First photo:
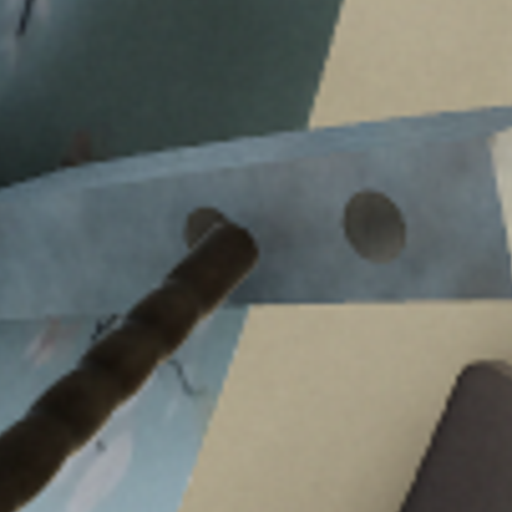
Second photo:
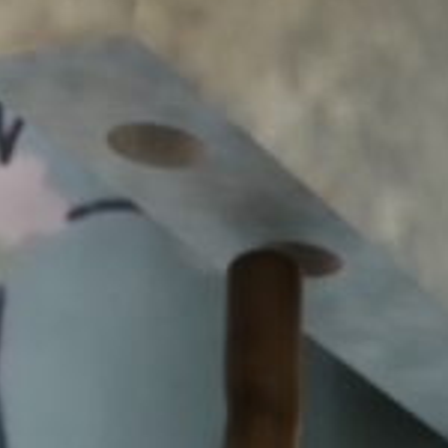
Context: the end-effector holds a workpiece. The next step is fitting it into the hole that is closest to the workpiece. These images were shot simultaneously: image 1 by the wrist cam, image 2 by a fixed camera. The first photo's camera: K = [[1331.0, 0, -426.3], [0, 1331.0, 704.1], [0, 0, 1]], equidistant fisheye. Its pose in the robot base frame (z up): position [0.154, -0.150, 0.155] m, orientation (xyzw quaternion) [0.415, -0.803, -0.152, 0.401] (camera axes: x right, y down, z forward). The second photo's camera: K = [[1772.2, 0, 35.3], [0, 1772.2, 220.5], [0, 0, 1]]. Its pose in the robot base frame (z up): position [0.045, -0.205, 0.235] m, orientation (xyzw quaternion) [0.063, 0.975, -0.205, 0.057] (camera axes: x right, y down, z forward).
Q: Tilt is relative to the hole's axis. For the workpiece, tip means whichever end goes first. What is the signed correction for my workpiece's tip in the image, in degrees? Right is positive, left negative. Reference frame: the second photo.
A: 6°
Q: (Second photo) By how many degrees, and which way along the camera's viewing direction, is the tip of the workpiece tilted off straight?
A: 12° away from the camera
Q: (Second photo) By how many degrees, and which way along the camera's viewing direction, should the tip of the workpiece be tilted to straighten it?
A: 12° toward the camera
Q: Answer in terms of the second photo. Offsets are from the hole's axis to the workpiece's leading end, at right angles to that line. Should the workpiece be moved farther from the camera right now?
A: Yes
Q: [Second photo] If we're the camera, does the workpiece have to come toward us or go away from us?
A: away from us
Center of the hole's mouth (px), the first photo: (211, 239)
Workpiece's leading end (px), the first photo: (235, 245)
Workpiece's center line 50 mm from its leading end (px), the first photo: (52, 430)
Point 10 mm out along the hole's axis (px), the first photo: (169, 256)
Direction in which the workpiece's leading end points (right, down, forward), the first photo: [0.71, -0.62, 0.34]
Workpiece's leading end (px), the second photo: (264, 266)
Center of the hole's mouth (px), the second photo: (297, 259)
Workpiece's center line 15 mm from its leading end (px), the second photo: (261, 396)
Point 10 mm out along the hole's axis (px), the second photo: (284, 349)
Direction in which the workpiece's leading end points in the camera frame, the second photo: [0.09, -0.82, 0.56]
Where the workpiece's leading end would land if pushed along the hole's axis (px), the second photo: (269, 233)
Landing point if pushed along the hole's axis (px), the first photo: (250, 239)
